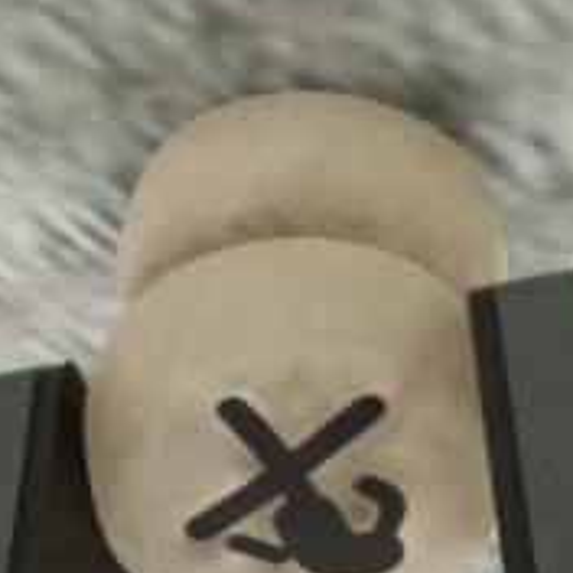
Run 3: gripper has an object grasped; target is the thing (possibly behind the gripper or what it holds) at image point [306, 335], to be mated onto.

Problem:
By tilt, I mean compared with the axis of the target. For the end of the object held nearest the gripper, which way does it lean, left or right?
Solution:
right
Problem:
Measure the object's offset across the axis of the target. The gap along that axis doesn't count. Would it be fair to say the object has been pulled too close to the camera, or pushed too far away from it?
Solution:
pulled
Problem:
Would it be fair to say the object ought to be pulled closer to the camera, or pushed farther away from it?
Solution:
pushed
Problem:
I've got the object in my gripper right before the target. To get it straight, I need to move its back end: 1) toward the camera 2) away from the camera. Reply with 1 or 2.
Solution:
2
